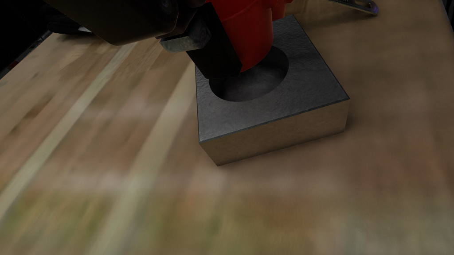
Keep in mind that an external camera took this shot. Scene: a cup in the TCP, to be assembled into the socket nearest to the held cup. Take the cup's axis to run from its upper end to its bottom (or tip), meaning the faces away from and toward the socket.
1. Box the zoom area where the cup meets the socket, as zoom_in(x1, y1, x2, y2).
zoom_in(170, 0, 330, 160)
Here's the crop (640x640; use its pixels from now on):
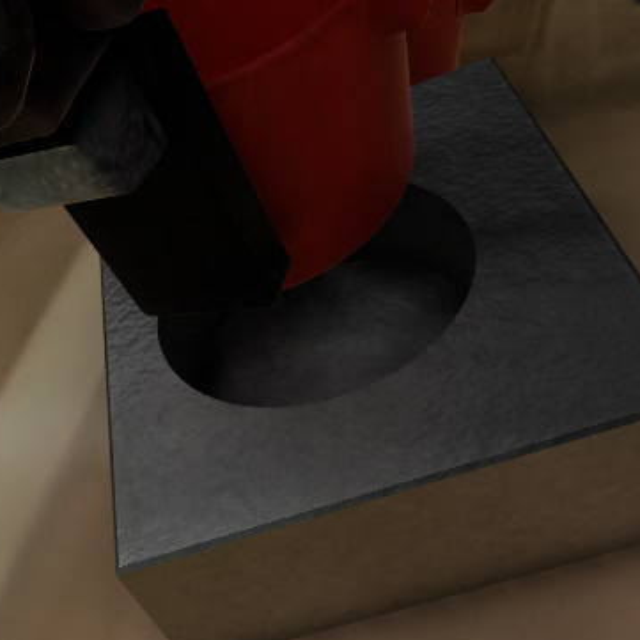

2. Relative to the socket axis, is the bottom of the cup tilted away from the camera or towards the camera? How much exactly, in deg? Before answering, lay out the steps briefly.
If it were straight, the cup would be seen about 57° from end-on
It's seen about 53° from end-on
Its upper end leans 57 - 53 = 4° towards the camera, so its bottom points away from the camera
Answer: Away, 4°

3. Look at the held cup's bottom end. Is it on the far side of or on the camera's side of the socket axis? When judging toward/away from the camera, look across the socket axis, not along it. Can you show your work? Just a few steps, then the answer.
Bottom at x=255, y=191, socket at x=308, y=282
Gap along the axis ≈ 12.3 mm
Pushed straight in, it lands at x=276, y=251
Its miss has a component of 39.9 px away from the camera
Scale that way ≈ 3.76 px/mm
Offset = 39.9 / 3.76 = 10.6 mm
Answer: Far side

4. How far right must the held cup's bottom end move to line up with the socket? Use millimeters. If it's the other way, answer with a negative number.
3.4
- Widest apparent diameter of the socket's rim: 331 px
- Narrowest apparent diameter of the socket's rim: 211 px
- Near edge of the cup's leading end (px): x=288, y=295
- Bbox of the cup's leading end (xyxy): [113, 89, 412, 308]
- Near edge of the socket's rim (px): x=346, y=394
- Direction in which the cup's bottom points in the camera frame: [0.28, 0.50, 0.82]
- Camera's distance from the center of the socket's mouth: 14.7 cm
